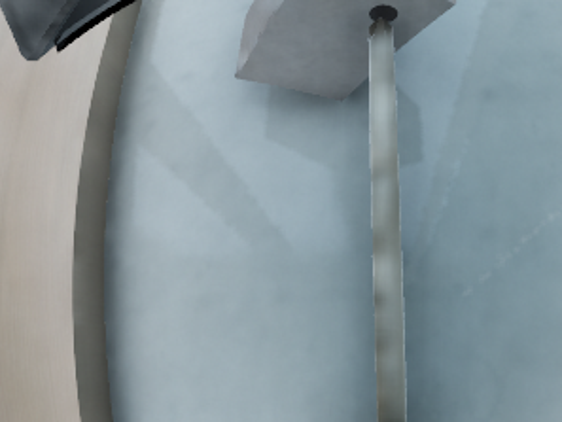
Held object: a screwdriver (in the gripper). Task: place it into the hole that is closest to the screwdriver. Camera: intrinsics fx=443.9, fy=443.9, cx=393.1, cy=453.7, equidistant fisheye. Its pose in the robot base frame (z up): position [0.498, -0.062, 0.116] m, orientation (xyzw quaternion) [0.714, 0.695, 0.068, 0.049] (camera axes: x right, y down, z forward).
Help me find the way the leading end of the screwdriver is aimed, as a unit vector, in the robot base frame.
[-1.00, 0.00, 0.00]
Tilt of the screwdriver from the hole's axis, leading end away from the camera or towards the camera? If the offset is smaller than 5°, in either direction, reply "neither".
neither
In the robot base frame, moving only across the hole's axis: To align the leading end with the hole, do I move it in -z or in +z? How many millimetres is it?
0.2 mm +z
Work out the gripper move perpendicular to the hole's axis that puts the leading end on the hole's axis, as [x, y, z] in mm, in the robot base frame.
[0.0, 0.7, 0.2]
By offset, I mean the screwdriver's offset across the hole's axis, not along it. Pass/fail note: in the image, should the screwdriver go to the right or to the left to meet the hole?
To the right
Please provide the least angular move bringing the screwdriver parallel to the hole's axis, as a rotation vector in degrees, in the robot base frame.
[0, 0, 0]
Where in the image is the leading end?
[380, 19]
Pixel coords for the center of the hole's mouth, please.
[383, 13]
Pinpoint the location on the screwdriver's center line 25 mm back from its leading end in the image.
[382, 98]
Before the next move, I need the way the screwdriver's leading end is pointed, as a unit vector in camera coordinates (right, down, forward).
[-0.03, -0.99, -0.16]
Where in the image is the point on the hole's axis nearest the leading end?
[383, 19]
